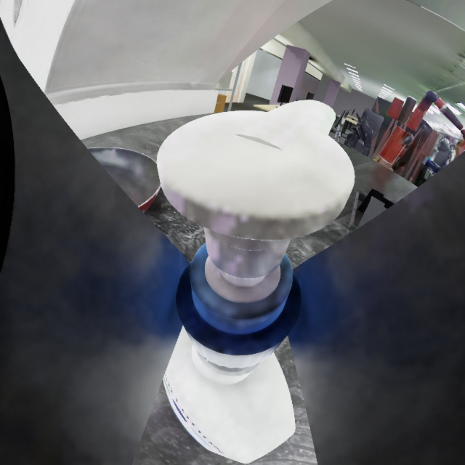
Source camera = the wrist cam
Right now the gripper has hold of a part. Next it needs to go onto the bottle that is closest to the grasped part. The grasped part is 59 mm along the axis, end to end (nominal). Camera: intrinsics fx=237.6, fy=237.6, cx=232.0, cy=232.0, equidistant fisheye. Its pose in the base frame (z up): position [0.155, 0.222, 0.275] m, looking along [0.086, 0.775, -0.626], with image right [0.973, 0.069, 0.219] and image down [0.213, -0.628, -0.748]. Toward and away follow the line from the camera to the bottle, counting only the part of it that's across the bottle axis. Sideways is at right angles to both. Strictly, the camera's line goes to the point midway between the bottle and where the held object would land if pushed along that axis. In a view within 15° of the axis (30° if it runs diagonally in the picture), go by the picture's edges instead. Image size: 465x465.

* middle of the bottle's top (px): (230, 342)
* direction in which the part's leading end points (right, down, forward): [-0.03, 0.65, 0.76]
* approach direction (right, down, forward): [-0.22, 0.75, 0.63]
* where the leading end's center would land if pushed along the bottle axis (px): (226, 340)
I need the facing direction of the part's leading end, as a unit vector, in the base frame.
[0.17, 0.18, -0.97]
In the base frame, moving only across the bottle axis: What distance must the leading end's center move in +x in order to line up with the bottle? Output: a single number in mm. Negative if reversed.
1.8
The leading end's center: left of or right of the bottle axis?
left
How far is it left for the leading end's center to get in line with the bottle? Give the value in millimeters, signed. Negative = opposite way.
-1.7
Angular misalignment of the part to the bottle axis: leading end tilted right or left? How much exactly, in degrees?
right, 5.7°
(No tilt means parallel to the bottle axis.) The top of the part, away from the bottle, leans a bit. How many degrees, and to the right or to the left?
5.7° to the left
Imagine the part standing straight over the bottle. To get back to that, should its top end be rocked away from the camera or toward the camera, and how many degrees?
Away from the camera, 13.1 degrees.
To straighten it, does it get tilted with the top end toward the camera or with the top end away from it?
Top away
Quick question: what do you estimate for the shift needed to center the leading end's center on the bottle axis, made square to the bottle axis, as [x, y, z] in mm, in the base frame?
[1.8, -0.2, 0.0]
